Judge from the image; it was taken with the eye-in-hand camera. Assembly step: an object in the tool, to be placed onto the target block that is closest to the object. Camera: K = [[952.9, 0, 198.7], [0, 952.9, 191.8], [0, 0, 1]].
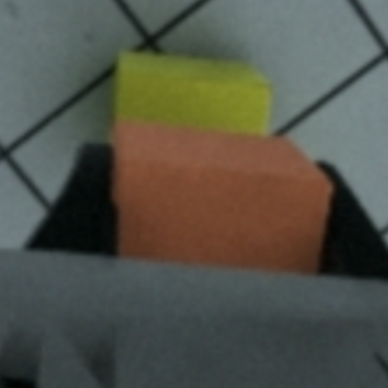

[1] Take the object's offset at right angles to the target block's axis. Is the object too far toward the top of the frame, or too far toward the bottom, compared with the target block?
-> Too far toward the bottom
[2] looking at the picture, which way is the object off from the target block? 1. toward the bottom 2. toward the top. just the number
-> 1
